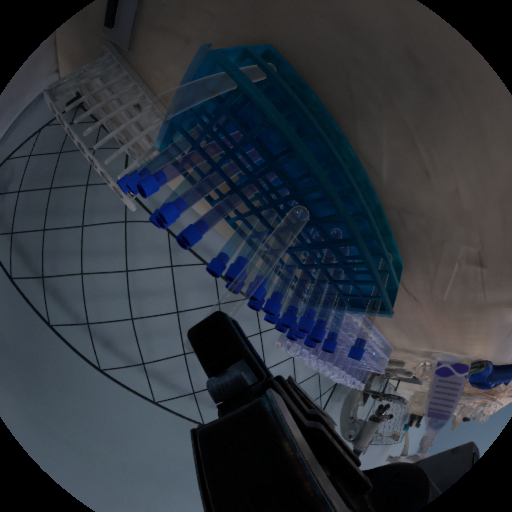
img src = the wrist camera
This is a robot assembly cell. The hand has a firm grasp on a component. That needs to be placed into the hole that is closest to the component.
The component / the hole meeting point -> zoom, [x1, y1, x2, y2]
[260, 170, 360, 270]
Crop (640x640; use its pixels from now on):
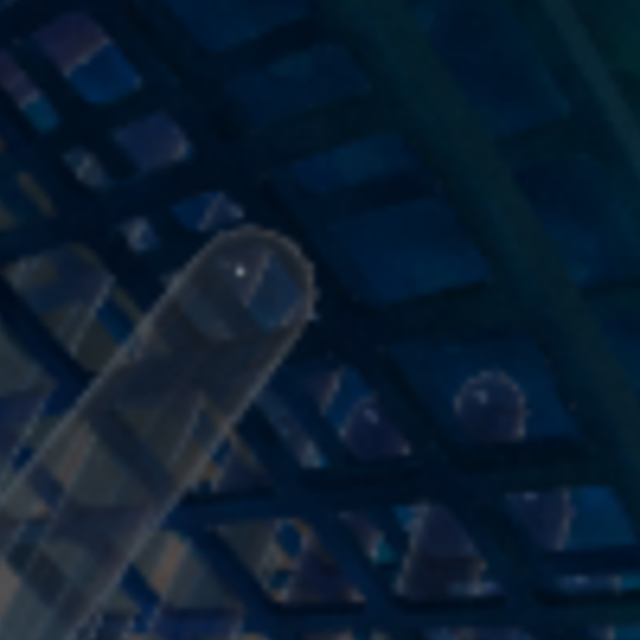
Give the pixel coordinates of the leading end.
x=283, y=249
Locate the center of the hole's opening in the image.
x=374, y=232
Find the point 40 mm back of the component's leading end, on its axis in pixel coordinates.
x=27, y=580
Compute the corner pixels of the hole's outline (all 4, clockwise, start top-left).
x=248, y=178, x=400, y=127, x=501, y=289, x=351, y=322
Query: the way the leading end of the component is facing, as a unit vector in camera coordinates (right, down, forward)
[0.61, -0.76, 0.24]
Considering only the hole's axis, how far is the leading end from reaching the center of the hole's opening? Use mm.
6 mm
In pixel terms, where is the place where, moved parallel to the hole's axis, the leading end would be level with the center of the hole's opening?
x=306, y=211
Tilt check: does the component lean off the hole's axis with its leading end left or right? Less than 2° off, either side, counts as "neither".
right
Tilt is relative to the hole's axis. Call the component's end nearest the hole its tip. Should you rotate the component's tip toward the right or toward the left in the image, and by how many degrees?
Toward the left, 5.3°
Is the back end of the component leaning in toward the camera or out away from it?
away
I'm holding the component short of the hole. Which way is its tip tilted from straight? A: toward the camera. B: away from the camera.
A
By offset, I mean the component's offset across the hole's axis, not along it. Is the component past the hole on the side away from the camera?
Yes
